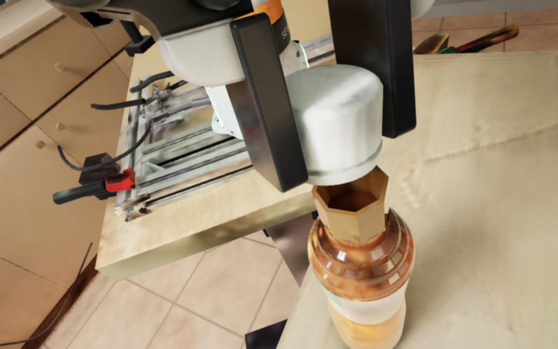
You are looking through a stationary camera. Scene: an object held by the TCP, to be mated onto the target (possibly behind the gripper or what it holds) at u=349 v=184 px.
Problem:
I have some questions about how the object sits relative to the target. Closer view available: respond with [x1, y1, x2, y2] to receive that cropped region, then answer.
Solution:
[240, 80, 450, 290]
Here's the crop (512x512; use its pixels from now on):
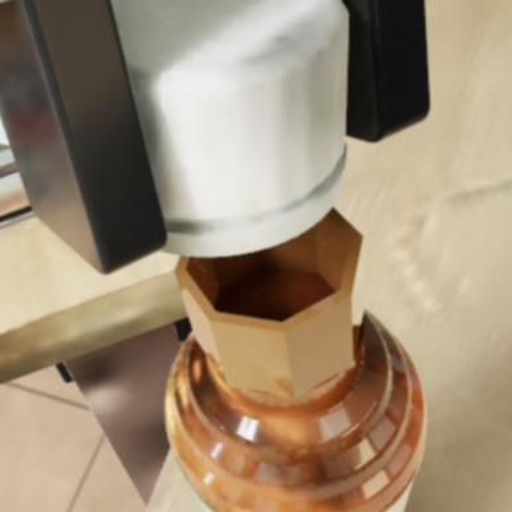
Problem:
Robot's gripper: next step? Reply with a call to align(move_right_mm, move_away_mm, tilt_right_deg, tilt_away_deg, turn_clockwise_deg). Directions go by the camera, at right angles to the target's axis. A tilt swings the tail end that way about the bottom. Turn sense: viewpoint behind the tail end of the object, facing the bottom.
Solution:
align(4.6, -1.1, -7, -8, 0)
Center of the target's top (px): (267, 254)
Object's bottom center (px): (212, 172)
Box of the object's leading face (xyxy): [88, 105, 344, 259]
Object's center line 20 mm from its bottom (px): (203, 11)
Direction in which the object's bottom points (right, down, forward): [0.15, 0.75, 0.64]
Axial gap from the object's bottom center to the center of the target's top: 15.4 mm
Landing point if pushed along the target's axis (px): (230, 254)
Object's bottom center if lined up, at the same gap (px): (253, 171)
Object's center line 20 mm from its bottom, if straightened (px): (181, 29)
